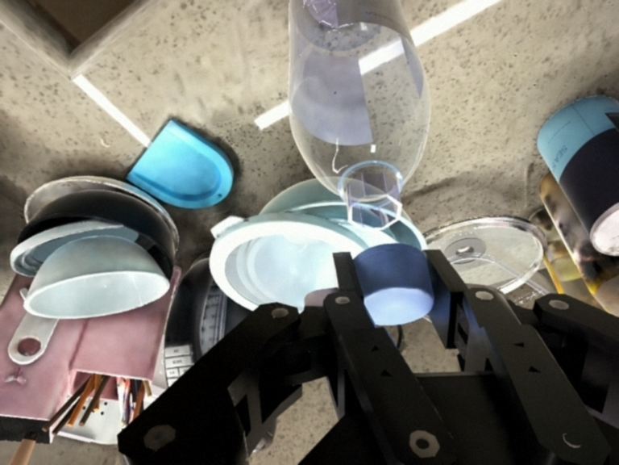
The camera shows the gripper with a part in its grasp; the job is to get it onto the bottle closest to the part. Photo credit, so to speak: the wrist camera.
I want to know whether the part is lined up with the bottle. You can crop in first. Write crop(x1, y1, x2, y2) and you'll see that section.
crop(290, 150, 460, 320)
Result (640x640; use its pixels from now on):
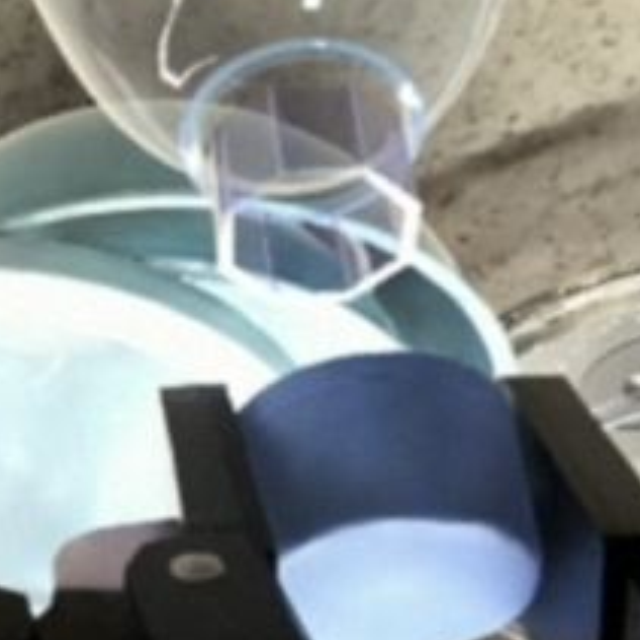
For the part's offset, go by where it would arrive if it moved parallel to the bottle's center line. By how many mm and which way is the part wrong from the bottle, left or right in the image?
1.8 mm right
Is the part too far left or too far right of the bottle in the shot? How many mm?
Right, 1.8 mm
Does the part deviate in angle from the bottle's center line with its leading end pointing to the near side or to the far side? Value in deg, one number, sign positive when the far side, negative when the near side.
-1
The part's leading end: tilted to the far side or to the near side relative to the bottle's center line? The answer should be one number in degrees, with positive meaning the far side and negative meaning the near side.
-1
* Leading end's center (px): [366, 438]
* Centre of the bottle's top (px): [317, 237]
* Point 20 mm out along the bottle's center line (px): [338, 371]
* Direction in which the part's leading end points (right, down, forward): [-0.02, -0.77, 0.63]
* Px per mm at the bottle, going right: 8.6
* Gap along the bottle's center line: 30.4 mm
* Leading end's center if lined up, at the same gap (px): [350, 449]
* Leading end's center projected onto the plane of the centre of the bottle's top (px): [331, 226]
